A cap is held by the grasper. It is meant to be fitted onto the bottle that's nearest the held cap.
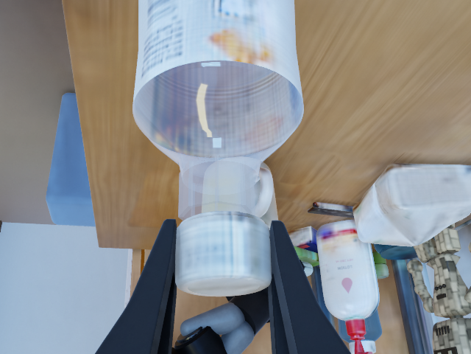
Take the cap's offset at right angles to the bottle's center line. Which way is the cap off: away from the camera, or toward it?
away
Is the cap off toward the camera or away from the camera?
away from the camera
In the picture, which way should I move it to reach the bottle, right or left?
left
